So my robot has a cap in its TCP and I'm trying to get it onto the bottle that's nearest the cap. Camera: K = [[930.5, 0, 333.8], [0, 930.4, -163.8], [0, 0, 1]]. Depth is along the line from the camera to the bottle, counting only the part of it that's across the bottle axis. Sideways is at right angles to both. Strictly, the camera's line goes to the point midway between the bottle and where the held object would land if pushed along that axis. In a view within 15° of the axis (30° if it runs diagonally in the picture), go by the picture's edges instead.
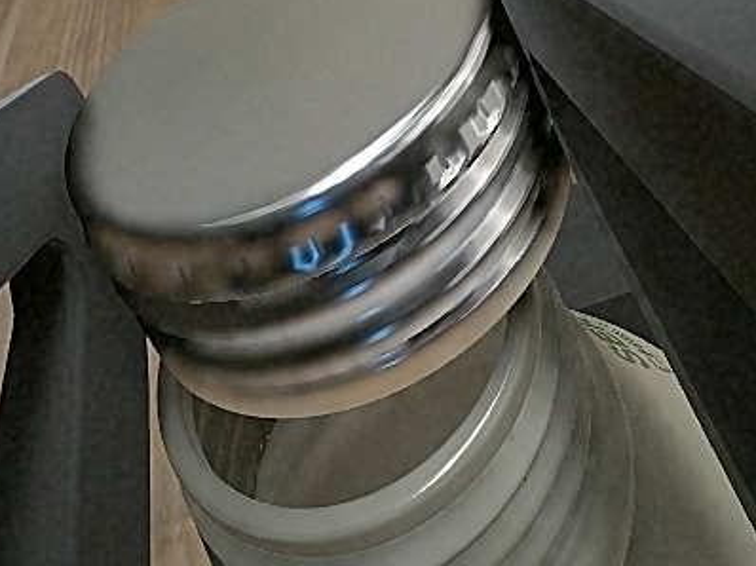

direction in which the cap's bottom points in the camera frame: [0.39, 0.86, 0.33]
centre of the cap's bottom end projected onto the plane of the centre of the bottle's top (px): (370, 235)
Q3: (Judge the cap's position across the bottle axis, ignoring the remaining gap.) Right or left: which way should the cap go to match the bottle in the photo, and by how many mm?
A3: Left, 5.6 mm
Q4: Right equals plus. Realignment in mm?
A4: -5.6 mm
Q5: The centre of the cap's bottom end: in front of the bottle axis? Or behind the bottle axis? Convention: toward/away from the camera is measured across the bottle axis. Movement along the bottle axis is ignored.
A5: behind
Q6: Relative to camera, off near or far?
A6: Far
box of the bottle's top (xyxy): [151, 152, 531, 537]
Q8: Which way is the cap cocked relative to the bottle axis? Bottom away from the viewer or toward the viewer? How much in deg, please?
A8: 5.3° toward
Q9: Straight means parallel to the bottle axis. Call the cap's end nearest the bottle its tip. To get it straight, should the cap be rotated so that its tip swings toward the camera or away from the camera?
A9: Away from the camera
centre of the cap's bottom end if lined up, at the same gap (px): (314, 275)
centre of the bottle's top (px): (335, 311)
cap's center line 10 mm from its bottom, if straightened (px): (308, 118)
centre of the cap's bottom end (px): (351, 200)
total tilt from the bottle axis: 5.3°
